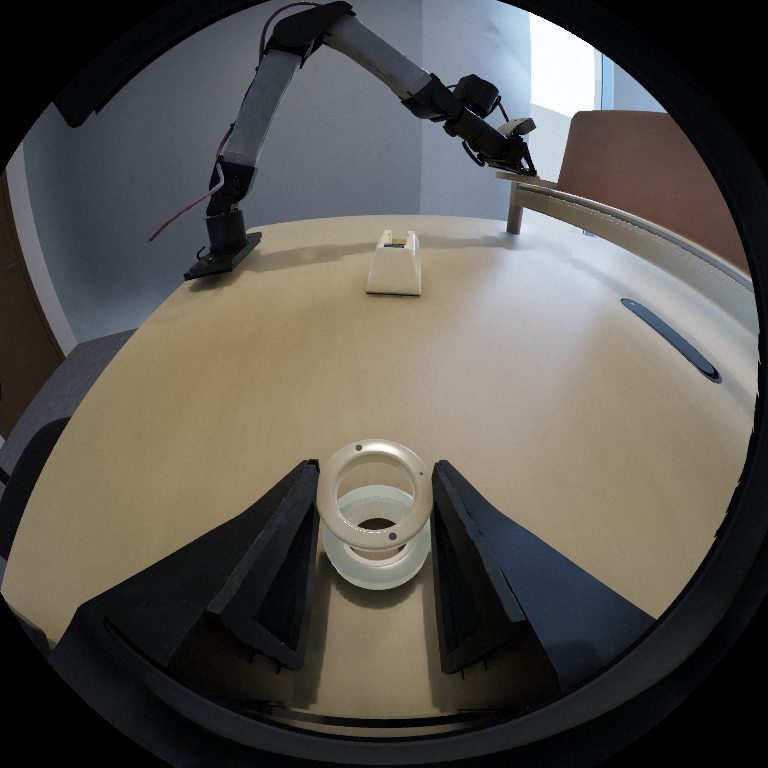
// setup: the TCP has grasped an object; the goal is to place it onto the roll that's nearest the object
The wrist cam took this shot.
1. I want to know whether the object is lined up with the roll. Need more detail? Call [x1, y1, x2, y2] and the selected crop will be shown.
[240, 420, 470, 650]
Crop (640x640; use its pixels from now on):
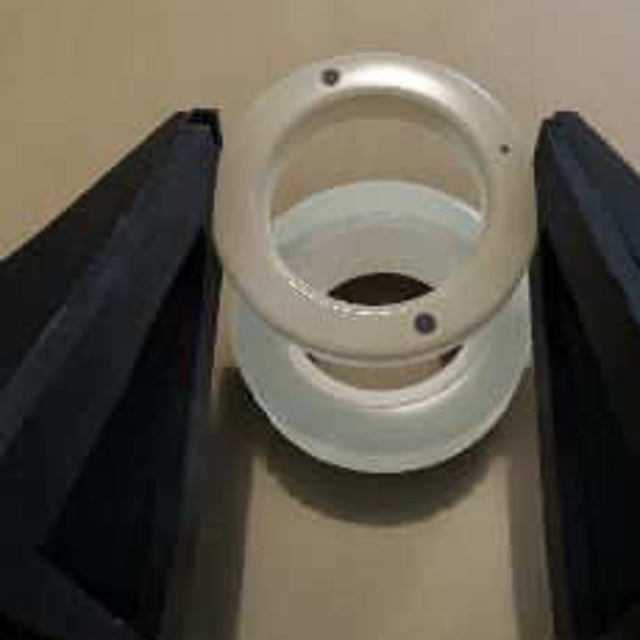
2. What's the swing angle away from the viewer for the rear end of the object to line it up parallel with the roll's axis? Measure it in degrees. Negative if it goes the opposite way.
10
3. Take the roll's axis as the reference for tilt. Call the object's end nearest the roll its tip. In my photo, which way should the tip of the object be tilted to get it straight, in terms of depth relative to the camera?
Toward the camera
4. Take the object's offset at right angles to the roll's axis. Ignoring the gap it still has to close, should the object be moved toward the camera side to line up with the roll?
Yes
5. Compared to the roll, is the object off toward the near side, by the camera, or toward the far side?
Toward the far side, 3.9 mm.
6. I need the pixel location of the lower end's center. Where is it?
[375, 216]
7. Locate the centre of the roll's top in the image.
[381, 305]
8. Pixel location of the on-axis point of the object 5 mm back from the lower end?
[375, 203]
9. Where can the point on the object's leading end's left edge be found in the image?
[220, 220]
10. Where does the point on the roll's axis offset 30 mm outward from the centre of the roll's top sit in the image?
[376, 208]
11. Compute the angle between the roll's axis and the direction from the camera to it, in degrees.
22
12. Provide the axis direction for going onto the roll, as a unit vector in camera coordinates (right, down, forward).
[0.00, 0.76, 0.65]
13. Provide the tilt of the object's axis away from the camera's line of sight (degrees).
18
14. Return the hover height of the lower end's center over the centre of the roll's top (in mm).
20.7
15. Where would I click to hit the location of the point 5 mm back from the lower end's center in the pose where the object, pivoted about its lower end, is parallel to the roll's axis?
[374, 196]
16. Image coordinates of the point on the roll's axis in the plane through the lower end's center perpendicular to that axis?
[377, 243]
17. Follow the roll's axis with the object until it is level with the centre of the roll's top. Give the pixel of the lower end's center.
[379, 281]
